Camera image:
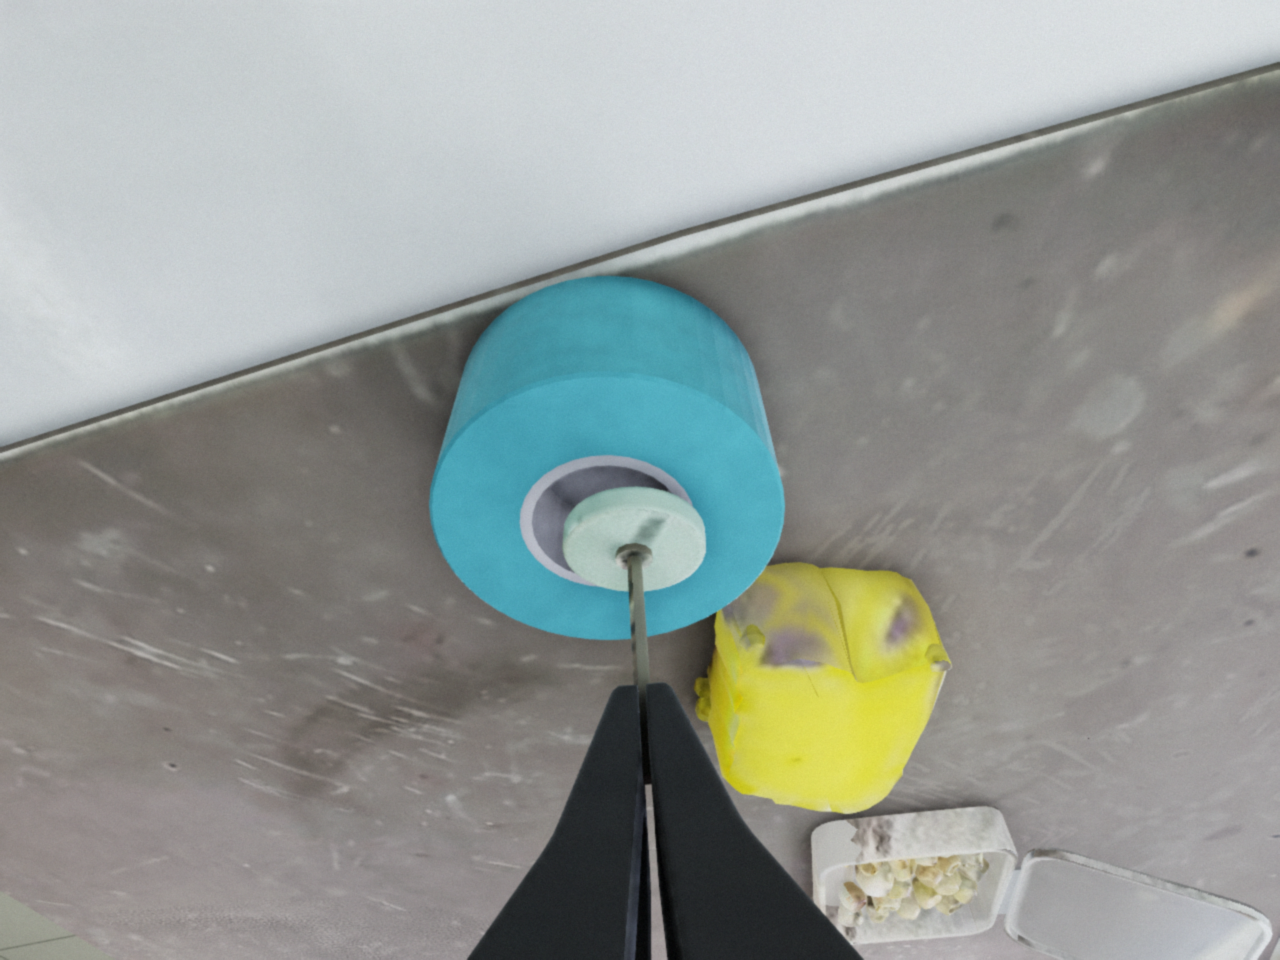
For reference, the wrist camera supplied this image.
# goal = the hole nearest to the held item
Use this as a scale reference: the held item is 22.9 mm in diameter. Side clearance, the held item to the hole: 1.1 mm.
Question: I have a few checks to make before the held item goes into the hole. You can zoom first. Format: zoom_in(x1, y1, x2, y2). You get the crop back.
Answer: zoom_in(370, 310, 800, 740)
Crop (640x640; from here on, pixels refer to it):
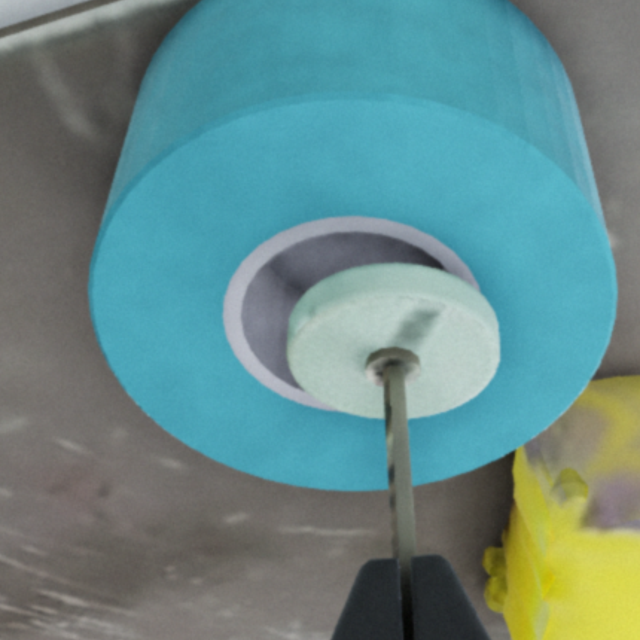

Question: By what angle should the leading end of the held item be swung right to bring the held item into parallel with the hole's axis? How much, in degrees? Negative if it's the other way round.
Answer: -1

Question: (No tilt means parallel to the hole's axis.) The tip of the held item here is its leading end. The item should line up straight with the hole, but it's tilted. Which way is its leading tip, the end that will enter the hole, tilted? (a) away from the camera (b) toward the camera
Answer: b

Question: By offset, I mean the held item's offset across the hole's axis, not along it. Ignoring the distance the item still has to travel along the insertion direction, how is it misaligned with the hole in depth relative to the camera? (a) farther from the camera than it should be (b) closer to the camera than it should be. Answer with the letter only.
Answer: b

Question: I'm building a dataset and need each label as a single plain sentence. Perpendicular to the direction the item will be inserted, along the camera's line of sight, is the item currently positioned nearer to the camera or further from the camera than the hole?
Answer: It is positioned nearer to the camera.
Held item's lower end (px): (393, 327)
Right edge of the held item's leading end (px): (498, 328)
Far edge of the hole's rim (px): (355, 400)
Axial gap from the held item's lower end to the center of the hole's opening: 2.8 mm
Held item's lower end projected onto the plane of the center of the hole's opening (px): (393, 310)
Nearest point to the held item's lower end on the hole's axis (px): (353, 337)
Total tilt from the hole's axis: 11°
